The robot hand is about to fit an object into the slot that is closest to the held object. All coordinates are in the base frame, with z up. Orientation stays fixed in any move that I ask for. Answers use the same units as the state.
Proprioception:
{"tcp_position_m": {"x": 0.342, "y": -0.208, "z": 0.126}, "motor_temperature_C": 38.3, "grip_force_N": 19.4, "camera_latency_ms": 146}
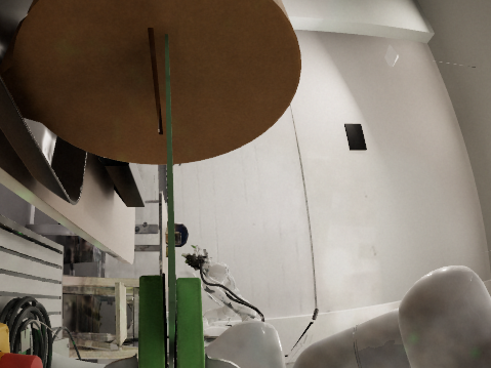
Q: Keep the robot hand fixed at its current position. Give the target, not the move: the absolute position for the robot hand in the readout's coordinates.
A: {"x": 0.342, "y": -0.208, "z": 0.126}
